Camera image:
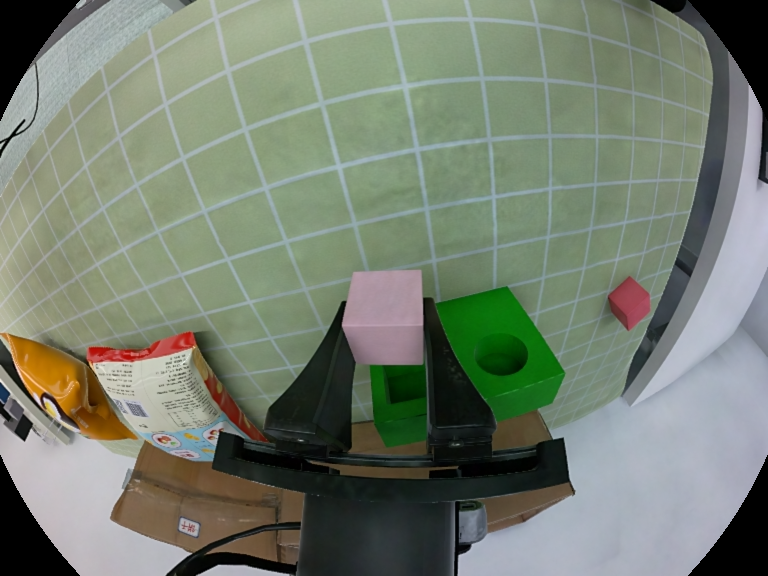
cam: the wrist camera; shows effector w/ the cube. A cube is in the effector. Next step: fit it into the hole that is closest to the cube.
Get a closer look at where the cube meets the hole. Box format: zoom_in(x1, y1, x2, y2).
zoom_in(330, 240, 520, 430)
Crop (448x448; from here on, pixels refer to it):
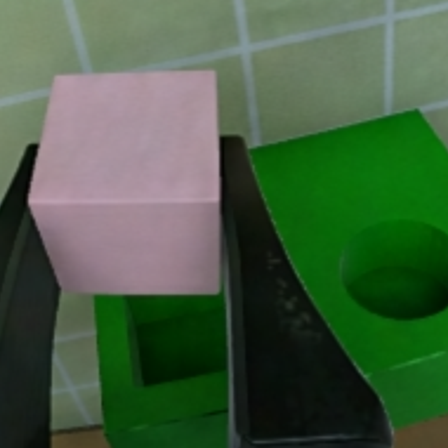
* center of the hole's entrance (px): [194, 318]
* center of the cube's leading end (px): [144, 230]
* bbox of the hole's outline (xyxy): [121, 255, 277, 388]
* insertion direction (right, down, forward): [0.20, 0.80, 0.57]
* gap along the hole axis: 32.8 mm
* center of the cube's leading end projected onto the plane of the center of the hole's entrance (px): [166, 314]
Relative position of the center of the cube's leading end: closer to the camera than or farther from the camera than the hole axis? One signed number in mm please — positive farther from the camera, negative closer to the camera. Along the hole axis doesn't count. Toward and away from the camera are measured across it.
+3.8
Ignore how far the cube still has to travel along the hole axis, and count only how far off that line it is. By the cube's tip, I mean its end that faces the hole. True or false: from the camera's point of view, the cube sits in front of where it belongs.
False
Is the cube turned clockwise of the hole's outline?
Yes.
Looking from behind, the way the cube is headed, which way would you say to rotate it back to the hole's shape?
Counterclockwise.
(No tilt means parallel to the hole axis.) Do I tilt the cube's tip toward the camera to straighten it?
Yes.
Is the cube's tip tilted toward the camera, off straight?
No.
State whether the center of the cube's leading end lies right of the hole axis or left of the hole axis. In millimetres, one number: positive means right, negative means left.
-6.8
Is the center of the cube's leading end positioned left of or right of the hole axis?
left
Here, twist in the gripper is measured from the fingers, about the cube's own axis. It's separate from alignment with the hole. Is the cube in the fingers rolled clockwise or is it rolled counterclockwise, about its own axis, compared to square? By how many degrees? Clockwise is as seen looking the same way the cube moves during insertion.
1 degree clockwise
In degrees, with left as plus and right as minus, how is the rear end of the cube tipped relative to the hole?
-3°
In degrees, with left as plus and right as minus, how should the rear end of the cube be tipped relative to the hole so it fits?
+3°
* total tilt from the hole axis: 11 degrees
